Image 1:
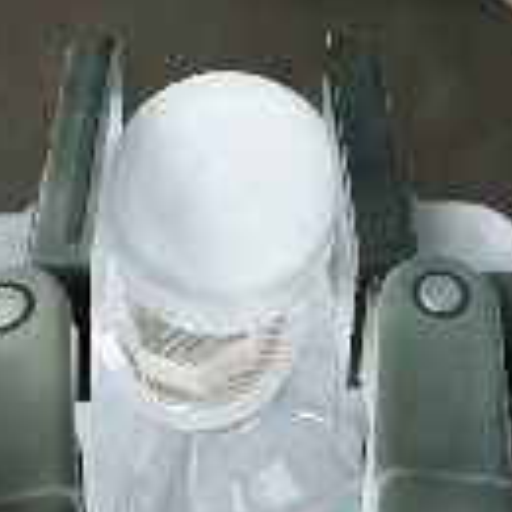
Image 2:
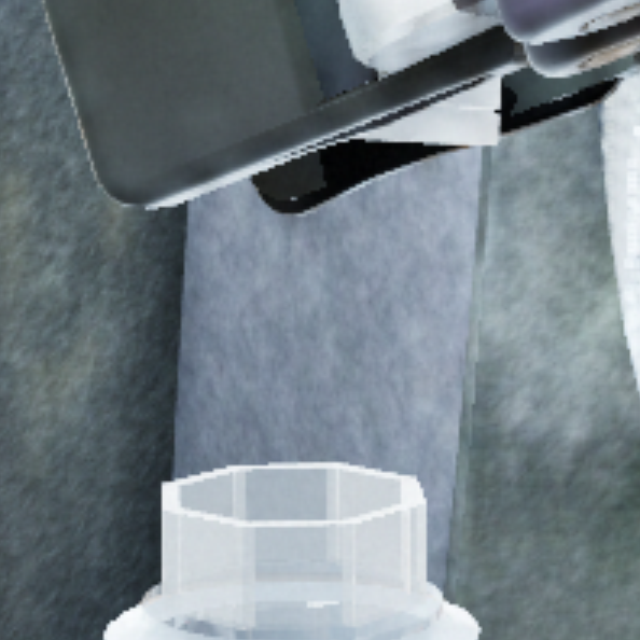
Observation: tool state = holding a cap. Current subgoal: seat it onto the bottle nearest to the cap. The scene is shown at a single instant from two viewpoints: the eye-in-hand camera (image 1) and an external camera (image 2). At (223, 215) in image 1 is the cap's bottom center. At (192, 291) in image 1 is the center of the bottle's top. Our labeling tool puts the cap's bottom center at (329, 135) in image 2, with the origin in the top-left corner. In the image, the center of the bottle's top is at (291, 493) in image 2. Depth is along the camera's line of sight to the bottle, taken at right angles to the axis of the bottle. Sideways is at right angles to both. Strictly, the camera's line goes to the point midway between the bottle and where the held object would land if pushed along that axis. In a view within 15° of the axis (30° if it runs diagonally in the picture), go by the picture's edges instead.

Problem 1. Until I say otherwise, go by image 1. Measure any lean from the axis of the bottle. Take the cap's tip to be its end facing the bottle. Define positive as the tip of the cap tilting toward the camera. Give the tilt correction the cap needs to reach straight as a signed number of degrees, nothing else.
3

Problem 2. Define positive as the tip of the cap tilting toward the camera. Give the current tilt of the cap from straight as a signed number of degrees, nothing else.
-3

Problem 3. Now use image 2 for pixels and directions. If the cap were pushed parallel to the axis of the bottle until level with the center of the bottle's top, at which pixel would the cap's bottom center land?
(329, 474)

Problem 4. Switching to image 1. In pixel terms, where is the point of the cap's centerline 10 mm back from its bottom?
(226, 184)

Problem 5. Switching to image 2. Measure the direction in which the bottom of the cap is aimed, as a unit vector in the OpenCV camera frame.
[-0.06, 1.00, -0.03]

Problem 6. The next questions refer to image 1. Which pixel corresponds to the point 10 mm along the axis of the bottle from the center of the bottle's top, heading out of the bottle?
(183, 267)

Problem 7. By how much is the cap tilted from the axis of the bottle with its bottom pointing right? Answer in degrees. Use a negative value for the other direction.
-7

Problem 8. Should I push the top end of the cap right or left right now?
Left

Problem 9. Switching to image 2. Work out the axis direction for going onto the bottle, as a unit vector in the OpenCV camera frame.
[-0.01, 1.00, 0.09]

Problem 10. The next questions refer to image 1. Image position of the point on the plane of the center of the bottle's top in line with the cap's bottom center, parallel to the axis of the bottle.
(244, 290)

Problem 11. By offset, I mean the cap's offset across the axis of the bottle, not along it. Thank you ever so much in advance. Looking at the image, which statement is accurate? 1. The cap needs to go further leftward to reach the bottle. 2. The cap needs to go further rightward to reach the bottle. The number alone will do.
1

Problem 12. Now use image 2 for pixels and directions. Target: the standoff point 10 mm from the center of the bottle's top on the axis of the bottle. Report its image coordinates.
(291, 375)

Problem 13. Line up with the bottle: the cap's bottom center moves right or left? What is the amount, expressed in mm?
left, 3.2 mm

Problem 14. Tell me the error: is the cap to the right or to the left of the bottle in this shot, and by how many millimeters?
To the right, 3.2 millimeters
